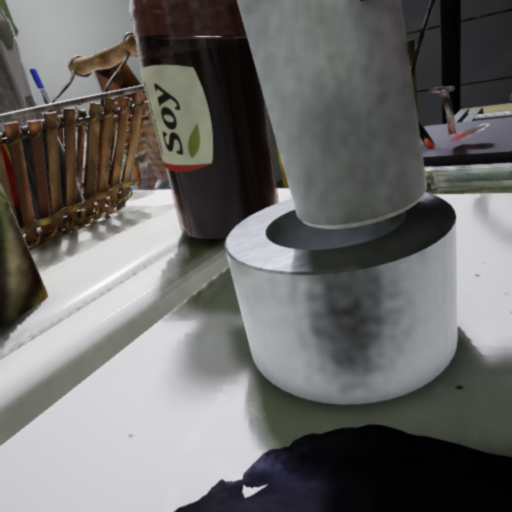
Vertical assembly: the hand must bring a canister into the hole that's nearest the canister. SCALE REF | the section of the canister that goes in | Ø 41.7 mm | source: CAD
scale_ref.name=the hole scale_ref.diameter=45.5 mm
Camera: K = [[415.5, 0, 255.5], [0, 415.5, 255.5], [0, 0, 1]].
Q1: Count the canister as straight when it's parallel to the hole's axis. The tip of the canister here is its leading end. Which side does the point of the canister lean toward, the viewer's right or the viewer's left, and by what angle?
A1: The viewer's right, 5.8°

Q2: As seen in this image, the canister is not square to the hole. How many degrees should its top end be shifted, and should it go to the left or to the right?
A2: 5.8 degrees, to the right

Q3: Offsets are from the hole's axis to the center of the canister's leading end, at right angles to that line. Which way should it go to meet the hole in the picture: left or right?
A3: Left

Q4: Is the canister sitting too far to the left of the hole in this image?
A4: No

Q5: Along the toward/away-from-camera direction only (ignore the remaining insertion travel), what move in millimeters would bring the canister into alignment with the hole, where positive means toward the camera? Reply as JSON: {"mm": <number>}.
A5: {"mm": 2}

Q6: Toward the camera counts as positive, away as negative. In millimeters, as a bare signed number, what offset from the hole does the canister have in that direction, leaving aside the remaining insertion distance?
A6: -2
